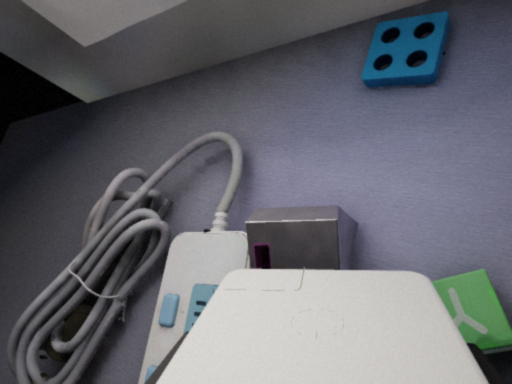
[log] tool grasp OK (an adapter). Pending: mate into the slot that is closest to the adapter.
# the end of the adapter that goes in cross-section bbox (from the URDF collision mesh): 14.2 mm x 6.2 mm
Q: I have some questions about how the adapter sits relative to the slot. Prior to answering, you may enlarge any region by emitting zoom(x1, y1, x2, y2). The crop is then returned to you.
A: zoom(210, 220, 350, 360)
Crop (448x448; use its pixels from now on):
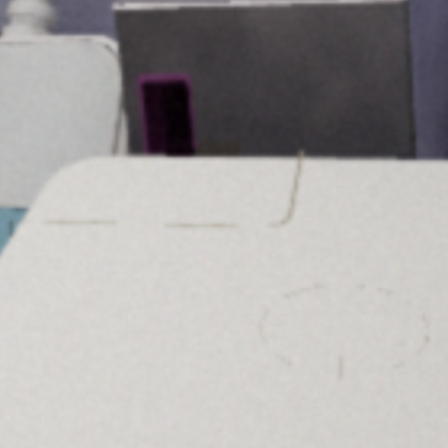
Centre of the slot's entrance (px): (168, 127)
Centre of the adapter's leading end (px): (223, 189)
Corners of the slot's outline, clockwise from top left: (141, 81), (187, 80), (195, 173), (150, 173)
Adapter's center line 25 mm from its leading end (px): (194, 283)
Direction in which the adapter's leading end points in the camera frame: [0.20, -0.21, 0.96]
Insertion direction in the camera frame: [0.21, -0.22, 0.95]
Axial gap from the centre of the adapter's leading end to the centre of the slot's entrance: 20.1 mm
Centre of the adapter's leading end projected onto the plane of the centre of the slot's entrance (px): (243, 129)

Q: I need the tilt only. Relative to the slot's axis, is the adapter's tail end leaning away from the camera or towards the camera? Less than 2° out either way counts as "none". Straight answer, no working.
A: none

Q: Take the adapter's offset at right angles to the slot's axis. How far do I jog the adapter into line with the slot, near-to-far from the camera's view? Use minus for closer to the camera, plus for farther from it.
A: +4.5 mm

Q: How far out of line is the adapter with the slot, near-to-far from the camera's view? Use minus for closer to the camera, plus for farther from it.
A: -4.5 mm

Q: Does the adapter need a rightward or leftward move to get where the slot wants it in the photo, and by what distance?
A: Leftward, 10.6 mm

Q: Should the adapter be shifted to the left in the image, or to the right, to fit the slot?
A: It should be shifted to the left.
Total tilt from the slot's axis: 1.0°
